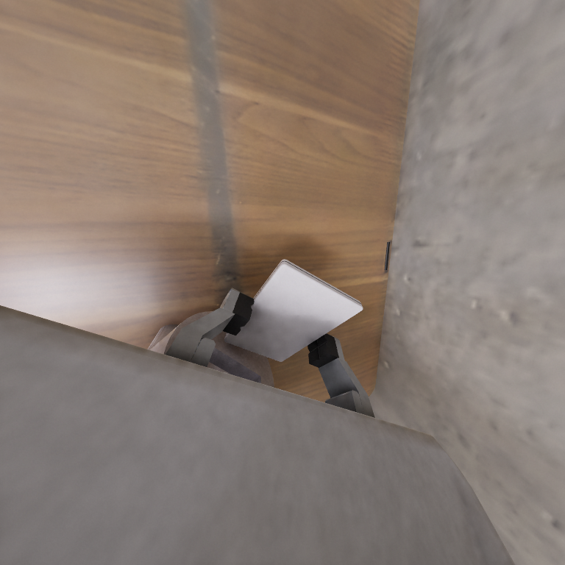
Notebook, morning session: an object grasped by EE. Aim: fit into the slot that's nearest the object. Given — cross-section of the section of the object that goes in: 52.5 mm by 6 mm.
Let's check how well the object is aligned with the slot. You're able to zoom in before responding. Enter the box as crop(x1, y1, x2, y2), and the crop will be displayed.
crop(180, 220, 430, 470)
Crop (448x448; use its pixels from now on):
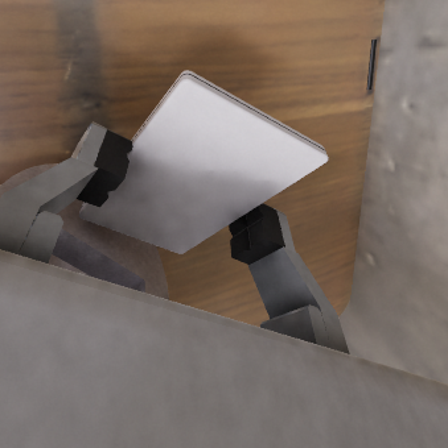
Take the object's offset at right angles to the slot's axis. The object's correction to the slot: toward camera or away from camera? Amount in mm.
Toward camera, 18.3 mm.
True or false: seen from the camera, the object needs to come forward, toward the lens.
True
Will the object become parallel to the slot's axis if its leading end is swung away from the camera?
No
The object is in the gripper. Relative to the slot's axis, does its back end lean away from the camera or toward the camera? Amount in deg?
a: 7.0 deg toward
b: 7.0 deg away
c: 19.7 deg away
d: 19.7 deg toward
d
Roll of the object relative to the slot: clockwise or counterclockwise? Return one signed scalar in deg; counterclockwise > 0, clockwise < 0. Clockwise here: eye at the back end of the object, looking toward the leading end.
+1.9
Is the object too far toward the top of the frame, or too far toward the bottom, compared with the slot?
Too far toward the top
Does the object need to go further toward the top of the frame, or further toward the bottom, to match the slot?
Further toward the bottom
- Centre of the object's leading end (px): [132, 231]
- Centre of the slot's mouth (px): [94, 262]
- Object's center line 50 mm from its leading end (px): [199, 173]
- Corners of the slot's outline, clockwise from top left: [37, 213], [145, 280], [144, 306], [25, 239]
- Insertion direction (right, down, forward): [-0.77, 0.59, 0.25]
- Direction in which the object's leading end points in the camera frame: [-0.57, 0.63, 0.53]
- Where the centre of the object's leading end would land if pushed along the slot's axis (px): [117, 241]
